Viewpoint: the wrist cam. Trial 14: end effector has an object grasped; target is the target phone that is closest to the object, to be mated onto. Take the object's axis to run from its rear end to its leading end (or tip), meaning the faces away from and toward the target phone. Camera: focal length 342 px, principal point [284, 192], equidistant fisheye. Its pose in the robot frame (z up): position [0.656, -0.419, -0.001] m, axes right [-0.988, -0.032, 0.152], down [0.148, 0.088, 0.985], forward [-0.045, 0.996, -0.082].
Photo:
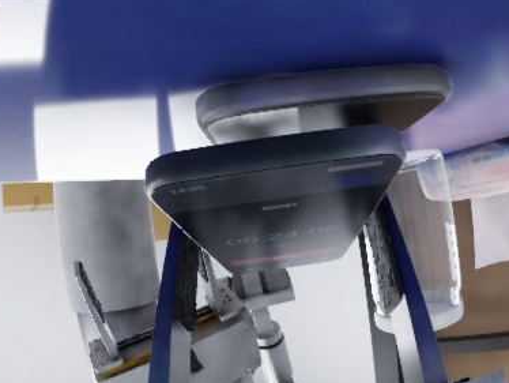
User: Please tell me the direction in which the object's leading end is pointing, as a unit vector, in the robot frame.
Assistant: [-0.01, 0.30, -0.95]
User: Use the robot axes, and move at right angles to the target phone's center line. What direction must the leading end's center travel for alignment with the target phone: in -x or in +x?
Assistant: -x
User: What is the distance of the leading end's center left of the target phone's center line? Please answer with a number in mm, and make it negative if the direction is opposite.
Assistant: +18
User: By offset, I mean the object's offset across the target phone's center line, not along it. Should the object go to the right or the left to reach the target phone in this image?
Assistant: The right
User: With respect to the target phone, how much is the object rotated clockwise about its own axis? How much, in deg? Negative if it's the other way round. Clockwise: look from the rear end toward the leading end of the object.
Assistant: -1
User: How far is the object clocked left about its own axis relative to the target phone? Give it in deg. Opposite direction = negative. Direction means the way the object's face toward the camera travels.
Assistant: +1
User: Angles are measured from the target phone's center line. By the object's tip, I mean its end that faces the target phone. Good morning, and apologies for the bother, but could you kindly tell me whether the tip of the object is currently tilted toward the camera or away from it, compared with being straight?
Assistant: Away
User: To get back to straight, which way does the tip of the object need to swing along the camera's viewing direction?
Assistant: Toward the camera
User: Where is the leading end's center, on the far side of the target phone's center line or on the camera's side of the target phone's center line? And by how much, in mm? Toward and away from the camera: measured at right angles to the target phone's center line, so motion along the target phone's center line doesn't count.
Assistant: Can't tell exactly from this view: somewhere between 19 mm to the camera's side and 3 mm to the camera's side. I'd look again from closer, or from another side.
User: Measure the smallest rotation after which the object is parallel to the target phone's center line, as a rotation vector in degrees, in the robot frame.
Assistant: [-18, -1, 0]
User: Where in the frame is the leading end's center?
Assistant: [281, 220]
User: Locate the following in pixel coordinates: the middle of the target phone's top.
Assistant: [309, 156]
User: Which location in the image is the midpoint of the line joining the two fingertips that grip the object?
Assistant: [280, 209]
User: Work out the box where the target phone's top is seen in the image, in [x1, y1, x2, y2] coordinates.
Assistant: [191, 90, 465, 185]
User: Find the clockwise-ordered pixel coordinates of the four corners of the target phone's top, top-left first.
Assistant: [191, 121], [465, 90], [351, 169], [243, 185]
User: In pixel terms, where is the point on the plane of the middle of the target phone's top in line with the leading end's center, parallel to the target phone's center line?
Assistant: [271, 159]
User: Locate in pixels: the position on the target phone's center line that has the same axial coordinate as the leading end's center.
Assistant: [319, 214]
